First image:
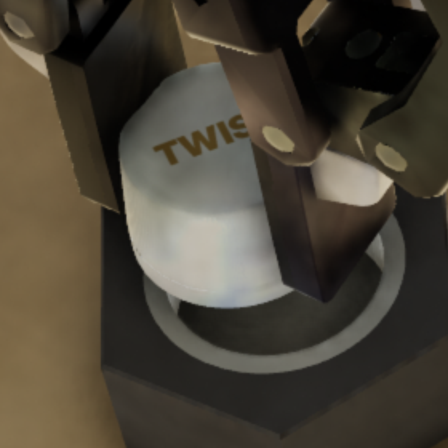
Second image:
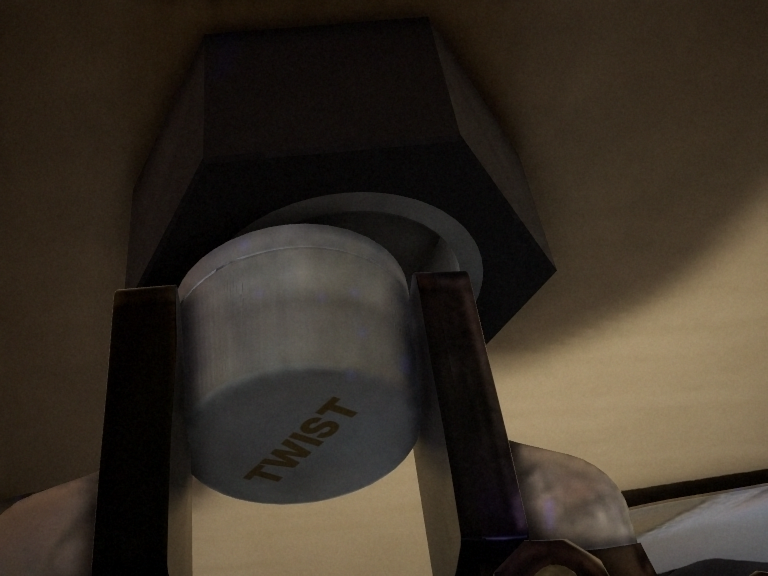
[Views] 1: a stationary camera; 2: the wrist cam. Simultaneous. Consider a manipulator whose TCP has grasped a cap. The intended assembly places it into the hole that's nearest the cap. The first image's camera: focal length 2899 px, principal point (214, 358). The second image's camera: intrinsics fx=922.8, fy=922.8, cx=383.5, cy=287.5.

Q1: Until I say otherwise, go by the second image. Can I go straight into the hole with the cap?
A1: No. Shift the cap 7.3 mm right and 2.3 mm away from the camera. Then guide it straight in.
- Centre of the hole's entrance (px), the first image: (273, 265)
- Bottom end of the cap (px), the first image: (236, 224)
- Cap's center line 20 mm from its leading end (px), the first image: (221, 141)
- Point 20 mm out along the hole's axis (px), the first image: (257, 187)
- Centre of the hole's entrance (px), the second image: (343, 295)
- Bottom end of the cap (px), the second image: (291, 309)
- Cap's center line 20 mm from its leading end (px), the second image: (302, 431)
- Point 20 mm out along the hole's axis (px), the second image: (358, 414)
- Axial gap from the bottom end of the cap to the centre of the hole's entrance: 3.6 mm
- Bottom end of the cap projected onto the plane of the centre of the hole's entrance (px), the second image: (290, 289)
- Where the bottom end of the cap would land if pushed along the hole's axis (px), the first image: (239, 237)
